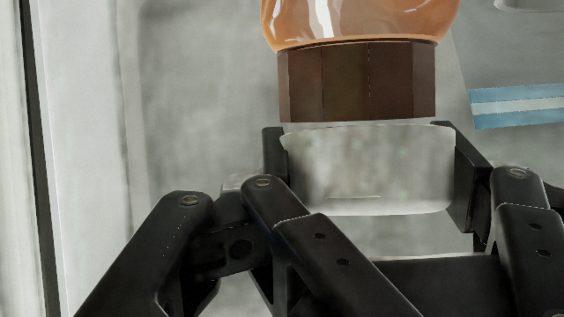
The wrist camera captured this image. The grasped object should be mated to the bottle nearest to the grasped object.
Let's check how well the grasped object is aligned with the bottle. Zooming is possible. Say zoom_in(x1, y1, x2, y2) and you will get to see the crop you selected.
zoom_in(240, 0, 540, 300)
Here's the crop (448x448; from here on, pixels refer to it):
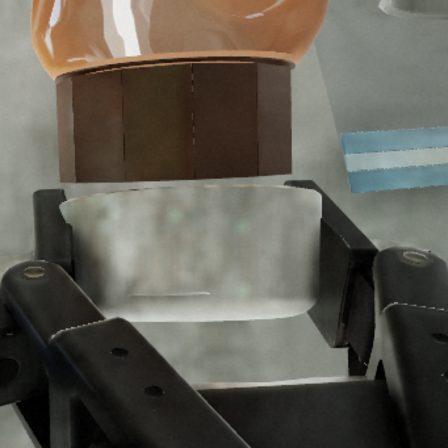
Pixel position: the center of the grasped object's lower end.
(186, 201)
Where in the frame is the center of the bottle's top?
(173, 178)
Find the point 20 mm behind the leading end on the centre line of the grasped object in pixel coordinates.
(189, 295)
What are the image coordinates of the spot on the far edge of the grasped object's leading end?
(186, 213)
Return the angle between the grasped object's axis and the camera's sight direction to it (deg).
84.0°
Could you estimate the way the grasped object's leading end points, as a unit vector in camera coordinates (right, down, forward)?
[-0.02, -1.00, 0.06]
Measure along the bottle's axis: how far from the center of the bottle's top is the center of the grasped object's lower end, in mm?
5.1 mm
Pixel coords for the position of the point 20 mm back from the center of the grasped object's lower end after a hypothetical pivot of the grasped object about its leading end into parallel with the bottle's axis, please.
(188, 294)
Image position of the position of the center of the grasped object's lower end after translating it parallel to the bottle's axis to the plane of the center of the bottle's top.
(185, 177)
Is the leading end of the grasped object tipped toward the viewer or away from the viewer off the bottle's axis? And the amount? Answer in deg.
away, 9.7°
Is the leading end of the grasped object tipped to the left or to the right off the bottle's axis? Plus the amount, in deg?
left, 0.4°
